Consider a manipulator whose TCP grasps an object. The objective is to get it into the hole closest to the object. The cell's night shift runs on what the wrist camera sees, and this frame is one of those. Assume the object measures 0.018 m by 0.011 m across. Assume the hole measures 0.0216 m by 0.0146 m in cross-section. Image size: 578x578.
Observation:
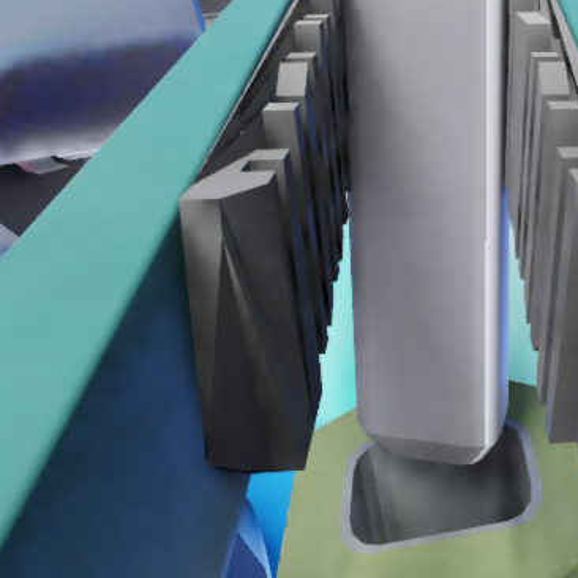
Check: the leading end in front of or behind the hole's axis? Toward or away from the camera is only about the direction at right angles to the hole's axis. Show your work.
Leading end at (434, 436), hole at (440, 478)
Gap along the axis ≈ 2.6 mm
Pushed straight in, it lands at (437, 452)
Its miss has a component of 25.9 px away from the viewer
Scale that way ≈ 6.5 px/mm
Offset = 25.9 / 6.5 = 4.0 mm
=> behind
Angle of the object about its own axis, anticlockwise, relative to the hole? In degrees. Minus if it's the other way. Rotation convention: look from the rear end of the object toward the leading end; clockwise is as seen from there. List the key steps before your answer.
Across its leading end, its midline runs from (376, 428) to (494, 445)
Matched to the hole, that would run from (372, 441) to (495, 431)
So it's rolled about 17° clockwise
=> -17
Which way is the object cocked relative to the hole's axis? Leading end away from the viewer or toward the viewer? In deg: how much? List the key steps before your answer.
If it were straight, the object would be seen about 46° from end-on
It's seen about 50° from end-on
Its rear end leans 50 - 46 = 4° away from the viewer, so its leading end points toward the viewer
=> toward, 4 deg
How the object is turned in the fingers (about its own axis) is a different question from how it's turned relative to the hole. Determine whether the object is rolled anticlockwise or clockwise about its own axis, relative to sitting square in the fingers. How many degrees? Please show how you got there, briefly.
Across its leading end, its midline runs from (376, 428) to (494, 445)
Square in the fingers, that would run from (373, 439) to (495, 433)
So it's rolled about 14° clockwise
=> clockwise, 14 deg
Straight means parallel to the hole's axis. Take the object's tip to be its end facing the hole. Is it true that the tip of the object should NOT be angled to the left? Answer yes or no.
yes
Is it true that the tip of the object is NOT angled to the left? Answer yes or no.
no
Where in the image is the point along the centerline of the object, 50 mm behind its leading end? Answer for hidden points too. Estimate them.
(428, 48)
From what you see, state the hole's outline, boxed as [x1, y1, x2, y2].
[346, 418, 537, 551]
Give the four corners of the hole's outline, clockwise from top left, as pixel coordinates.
(355, 446), (517, 418), (537, 515), (346, 551)
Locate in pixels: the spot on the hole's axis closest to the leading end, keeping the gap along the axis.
(437, 462)
